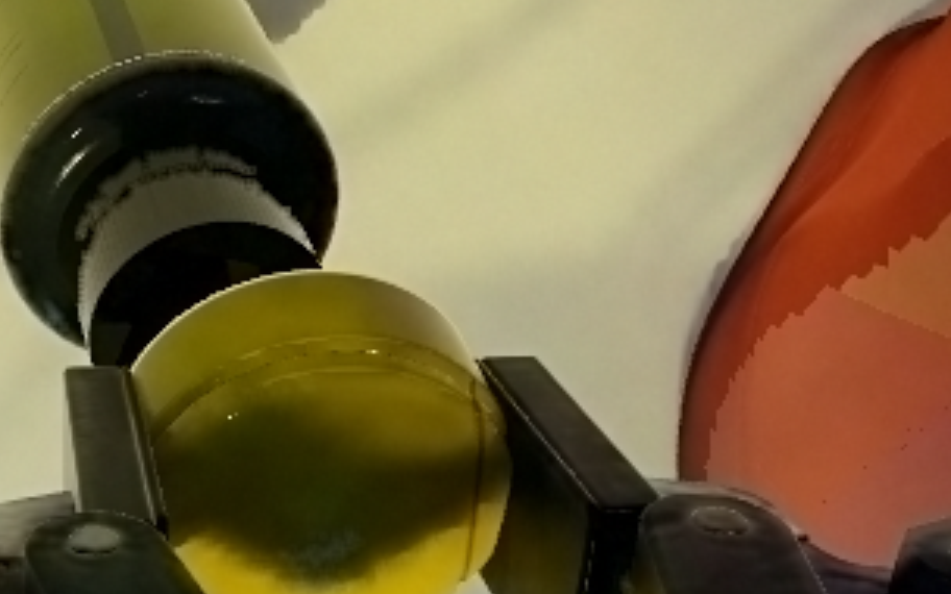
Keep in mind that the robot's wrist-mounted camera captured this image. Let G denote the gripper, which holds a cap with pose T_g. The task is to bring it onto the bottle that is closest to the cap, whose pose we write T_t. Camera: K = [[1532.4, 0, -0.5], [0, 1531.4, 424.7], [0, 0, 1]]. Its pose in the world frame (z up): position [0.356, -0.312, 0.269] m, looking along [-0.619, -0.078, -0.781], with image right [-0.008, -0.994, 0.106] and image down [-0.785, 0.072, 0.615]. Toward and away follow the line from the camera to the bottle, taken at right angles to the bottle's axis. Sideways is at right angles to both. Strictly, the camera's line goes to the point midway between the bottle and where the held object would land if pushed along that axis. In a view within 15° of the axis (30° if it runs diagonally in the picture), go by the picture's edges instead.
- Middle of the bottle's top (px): (210, 327)
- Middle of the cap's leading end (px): (293, 419)
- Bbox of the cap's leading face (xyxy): [113, 270, 475, 548]
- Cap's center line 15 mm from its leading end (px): (320, 512)
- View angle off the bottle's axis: 37°
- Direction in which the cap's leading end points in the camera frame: [-0.03, -0.64, 0.77]
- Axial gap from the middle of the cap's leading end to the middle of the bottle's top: 33 mm
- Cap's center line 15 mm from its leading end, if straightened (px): (331, 509)
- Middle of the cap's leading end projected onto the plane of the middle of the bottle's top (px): (227, 260)
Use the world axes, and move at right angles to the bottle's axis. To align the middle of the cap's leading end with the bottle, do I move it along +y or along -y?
+y
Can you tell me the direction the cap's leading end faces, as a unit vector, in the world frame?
[0.02, -0.07, -1.00]
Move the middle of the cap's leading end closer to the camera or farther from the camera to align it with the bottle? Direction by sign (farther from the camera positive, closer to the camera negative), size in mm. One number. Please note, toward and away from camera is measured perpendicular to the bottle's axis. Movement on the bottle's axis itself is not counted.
9
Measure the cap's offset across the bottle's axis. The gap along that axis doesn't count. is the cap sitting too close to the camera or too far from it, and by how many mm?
too close to the camera, 9 mm
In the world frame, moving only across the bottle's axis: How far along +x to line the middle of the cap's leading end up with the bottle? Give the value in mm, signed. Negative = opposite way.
-10
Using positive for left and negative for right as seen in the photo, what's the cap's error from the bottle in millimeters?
-5 mm
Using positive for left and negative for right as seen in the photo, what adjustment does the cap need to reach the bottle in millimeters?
+5 mm
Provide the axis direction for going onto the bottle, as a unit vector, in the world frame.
[0.00, 0.00, -1.00]
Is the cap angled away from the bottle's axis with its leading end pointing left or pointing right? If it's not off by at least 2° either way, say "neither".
Right
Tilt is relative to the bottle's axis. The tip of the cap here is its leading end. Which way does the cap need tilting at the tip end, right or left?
Left
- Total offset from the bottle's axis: 10 mm
